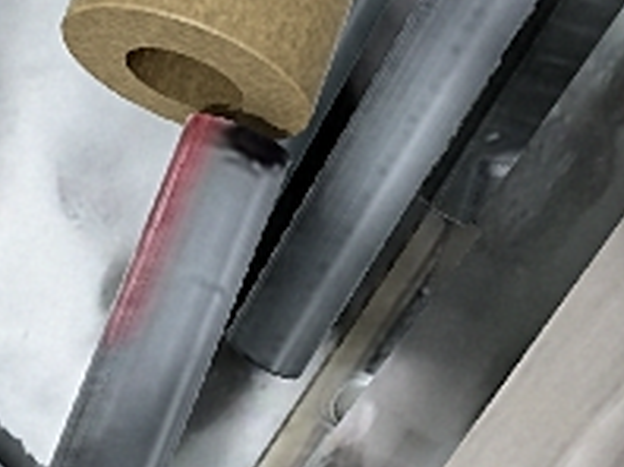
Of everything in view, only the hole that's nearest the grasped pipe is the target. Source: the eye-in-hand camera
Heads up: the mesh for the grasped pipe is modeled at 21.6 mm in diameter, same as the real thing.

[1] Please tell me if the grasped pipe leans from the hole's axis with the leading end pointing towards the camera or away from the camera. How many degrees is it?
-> 5 degrees towards

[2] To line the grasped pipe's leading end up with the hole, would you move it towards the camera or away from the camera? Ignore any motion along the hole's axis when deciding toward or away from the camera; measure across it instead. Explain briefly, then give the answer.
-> Leading end at [239, 139], hole at [184, 81]
Gap along the axis ≈ 3.4 mm
Pushed straight in, it lands at [245, 123]
Its miss has a component of 17.7 px away from the camera
Scale that way ≈ 1.91 px/mm
Offset = 17.7 / 1.91 = 9.3 mm
So: Towards

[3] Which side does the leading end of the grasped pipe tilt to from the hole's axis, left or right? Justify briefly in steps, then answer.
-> Leading end at [239, 139]
50 mm back along its center line: [143, 379]
If it were straight, that would be at [151, 382]
The difference has a component of 7.4 px left
At about 5.24 px/mm, that's 7.4 / 5.24 = 1.4 mm
Its tail end leans asin(1.4 / 50) = 2° that way, so its leading end points right
So: Right

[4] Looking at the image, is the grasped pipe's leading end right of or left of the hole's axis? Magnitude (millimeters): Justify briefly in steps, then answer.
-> Leading end at [239, 139], hole at [184, 81]
Gap along the axis ≈ 3.4 mm
Pushed straight in, it lands at [245, 123]
Its miss has a component of 71.3 px right
Scale that way ≈ 5.31 px/mm
Offset = 71.3 / 5.31 = 13.4 mm
So: 13.4 mm right
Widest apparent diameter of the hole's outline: 127 px
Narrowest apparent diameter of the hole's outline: 47 px
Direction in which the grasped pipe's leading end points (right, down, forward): [0.37, -0.93, 0.00]
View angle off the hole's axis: 69 degrees
